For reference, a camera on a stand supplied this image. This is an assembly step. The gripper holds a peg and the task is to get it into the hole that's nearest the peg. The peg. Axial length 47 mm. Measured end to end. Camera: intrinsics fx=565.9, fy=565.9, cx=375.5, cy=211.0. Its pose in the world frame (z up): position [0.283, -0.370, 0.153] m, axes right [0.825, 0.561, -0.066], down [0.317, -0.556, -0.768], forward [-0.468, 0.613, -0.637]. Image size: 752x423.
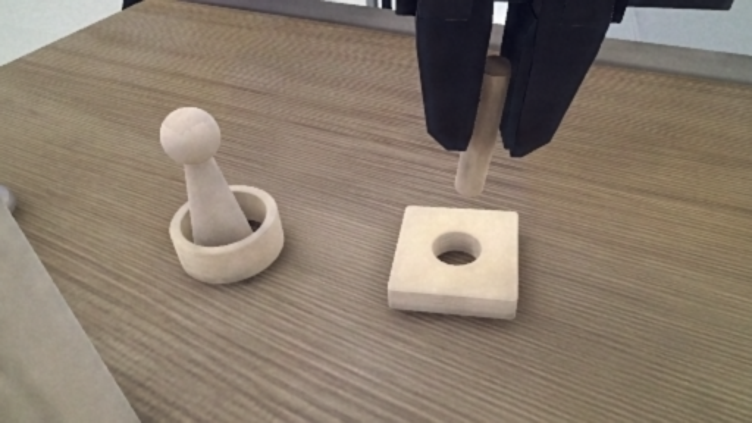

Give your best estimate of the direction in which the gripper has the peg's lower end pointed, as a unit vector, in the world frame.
[-0.19, 0.12, -0.98]

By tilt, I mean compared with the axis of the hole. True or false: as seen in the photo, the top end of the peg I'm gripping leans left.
False

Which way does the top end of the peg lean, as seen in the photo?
Right

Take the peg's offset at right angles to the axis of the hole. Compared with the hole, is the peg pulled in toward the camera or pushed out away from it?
Pulled in

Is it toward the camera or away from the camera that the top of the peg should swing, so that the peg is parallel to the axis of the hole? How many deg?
Away, 11 degrees

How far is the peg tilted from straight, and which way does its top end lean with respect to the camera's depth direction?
11 degrees, top end toward the camera

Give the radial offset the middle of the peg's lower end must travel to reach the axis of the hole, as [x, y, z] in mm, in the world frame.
[-5.7, 4.6, 0.0]

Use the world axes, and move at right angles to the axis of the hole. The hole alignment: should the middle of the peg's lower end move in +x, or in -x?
-x
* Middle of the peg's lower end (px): (468, 187)
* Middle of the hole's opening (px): (456, 247)
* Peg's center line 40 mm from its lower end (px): (491, 85)
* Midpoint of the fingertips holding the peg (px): (481, 130)
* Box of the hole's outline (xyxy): [432, 230, 481, 264]
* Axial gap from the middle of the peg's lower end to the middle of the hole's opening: 32 mm
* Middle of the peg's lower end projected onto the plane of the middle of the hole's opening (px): (465, 260)
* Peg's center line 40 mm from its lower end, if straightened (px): (474, 68)
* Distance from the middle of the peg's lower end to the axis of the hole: 7 mm
